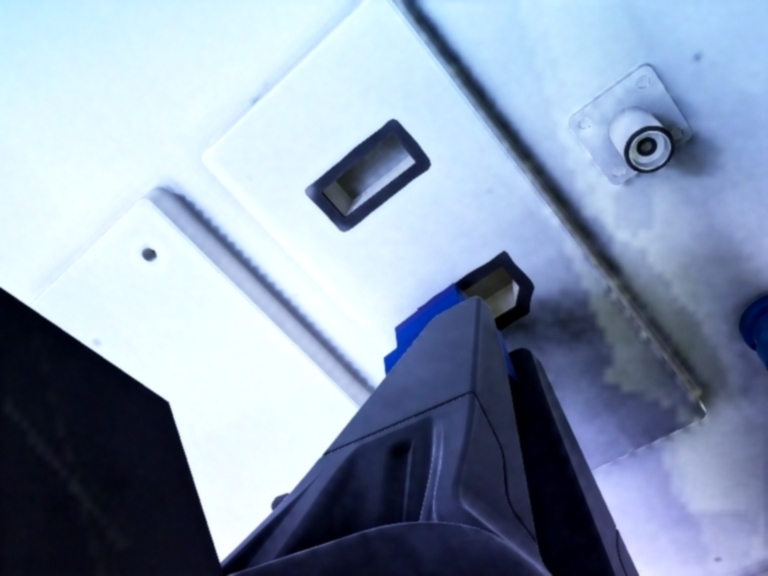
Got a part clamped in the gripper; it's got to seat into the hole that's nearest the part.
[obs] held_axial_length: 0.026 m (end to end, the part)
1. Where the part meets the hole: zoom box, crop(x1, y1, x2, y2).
crop(250, 150, 520, 420)
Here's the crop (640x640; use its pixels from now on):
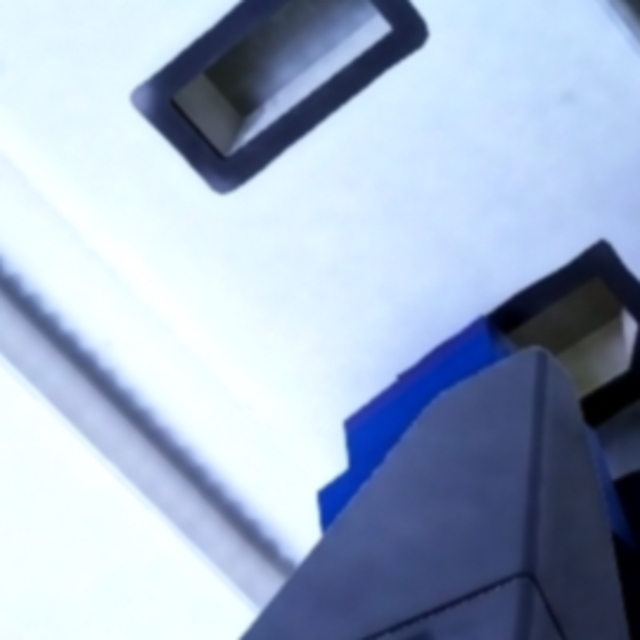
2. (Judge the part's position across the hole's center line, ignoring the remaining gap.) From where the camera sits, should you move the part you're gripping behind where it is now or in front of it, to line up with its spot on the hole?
In front
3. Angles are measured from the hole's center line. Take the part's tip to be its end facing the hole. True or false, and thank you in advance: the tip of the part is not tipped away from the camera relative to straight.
True
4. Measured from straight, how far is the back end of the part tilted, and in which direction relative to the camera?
4°, away from the camera
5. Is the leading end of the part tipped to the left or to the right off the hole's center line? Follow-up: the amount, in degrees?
left, 10 deg
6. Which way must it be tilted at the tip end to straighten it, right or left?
right
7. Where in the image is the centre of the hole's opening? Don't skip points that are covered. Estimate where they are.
[546, 368]
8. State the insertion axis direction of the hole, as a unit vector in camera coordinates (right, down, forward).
[0.12, -0.48, 0.87]
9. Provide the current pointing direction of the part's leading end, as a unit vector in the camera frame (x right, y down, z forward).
[-0.06, -0.54, 0.84]
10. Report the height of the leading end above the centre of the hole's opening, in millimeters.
3 mm
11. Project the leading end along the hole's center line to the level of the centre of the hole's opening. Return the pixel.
[441, 377]
